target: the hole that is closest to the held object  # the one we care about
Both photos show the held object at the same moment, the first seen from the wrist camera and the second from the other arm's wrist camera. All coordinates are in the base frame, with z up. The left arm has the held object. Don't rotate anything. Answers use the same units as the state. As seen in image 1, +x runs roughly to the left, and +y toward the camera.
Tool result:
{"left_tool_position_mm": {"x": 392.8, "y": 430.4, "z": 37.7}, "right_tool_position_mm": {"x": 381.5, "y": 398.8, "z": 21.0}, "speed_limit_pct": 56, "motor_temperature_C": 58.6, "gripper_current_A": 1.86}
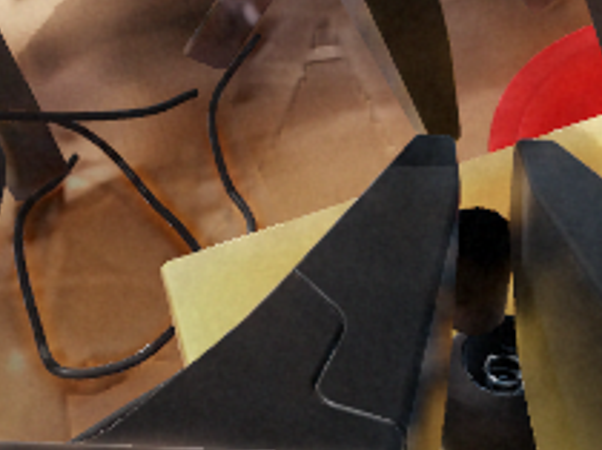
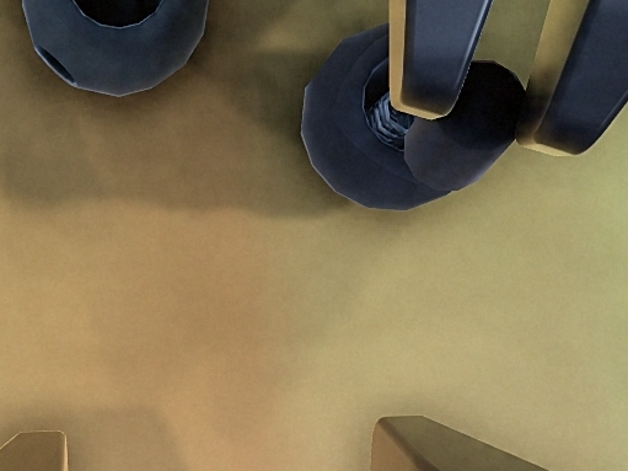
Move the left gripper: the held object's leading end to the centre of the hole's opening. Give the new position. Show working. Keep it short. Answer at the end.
Now at {"x": 392.8, "y": 430.4, "z": 37.7}
Move by {"x": -3.3, "y": 4.4, "z": -2.7}
x: 392.8 - 3.3 = 389.5
y: 430.4 + 4.4 = 434.8
z: 37.7 - 2.7 = 35.0
Answer: {"x": 389.5, "y": 434.8, "z": 35.0}
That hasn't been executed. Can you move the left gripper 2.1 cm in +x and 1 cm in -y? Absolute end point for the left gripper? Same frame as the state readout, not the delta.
{"x": 413.8, "y": 420.4, "z": 37.7}
